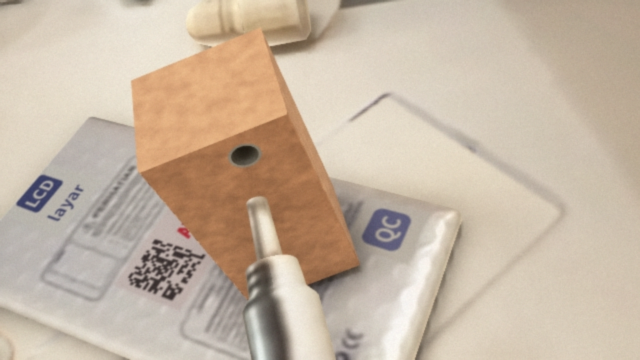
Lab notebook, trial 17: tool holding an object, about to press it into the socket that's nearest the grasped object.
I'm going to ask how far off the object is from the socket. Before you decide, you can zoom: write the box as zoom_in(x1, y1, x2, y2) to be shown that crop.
zoom_in(140, 100, 340, 300)
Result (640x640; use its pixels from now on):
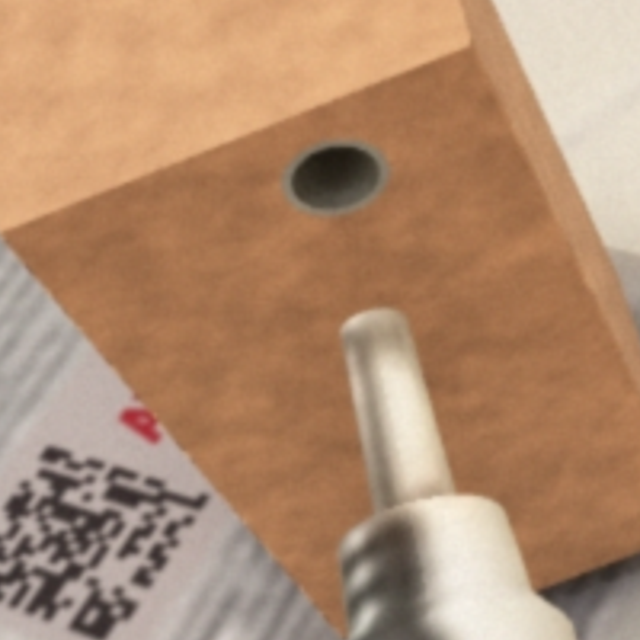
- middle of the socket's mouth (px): (335, 178)
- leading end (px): (373, 326)
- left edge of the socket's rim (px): (291, 188)
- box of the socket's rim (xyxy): [291, 146, 380, 209]
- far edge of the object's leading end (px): (377, 342)
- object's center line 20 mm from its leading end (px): (431, 573)
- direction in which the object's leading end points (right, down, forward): [-0.25, -0.84, 0.49]
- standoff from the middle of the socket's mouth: 11.4 mm
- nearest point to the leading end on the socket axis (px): (361, 289)
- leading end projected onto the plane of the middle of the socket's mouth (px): (347, 216)
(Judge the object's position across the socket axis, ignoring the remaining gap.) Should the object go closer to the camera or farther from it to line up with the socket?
Closer
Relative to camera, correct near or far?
Near
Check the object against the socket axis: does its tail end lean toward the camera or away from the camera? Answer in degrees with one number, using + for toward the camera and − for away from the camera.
-11
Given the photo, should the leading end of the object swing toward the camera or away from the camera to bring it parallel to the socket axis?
away
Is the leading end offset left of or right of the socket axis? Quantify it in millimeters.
right, 0.3 mm
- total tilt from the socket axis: 11 degrees
